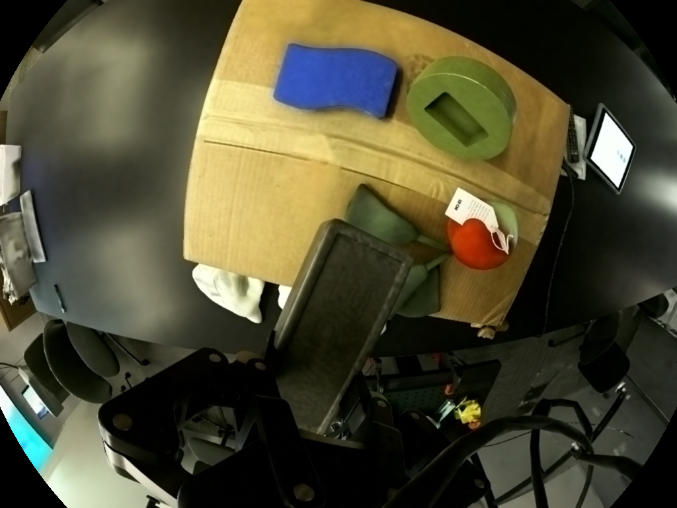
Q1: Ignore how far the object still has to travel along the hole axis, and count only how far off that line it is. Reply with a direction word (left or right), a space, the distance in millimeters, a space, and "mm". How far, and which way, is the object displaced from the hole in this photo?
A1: left 15 mm
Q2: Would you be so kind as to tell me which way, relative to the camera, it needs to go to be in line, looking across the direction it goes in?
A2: Away from the camera
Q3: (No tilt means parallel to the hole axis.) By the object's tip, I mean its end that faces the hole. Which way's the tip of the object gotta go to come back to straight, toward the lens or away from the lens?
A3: Away
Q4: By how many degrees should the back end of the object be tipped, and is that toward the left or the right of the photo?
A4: 6.8°, toward the left.
